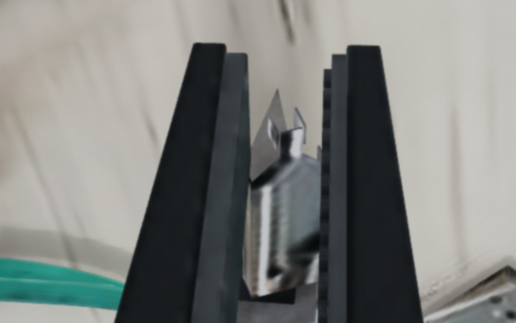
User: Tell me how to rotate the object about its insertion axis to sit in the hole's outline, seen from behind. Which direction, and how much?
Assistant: Clockwise, 23 degrees
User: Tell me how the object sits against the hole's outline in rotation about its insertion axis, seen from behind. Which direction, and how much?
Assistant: Counterclockwise, 23 degrees
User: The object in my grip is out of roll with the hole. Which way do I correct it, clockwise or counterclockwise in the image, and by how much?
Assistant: Clockwise, by 23°.
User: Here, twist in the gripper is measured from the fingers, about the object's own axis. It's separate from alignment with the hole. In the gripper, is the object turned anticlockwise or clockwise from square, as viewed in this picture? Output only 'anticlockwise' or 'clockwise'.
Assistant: anticlockwise
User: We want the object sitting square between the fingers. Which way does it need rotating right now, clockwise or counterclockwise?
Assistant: It needs rotating clockwise, by 21°.
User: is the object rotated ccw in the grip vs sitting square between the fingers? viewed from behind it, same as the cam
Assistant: yes
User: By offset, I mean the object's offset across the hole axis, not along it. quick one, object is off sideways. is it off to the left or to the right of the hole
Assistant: to the right
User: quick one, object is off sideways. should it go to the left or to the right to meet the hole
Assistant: to the left
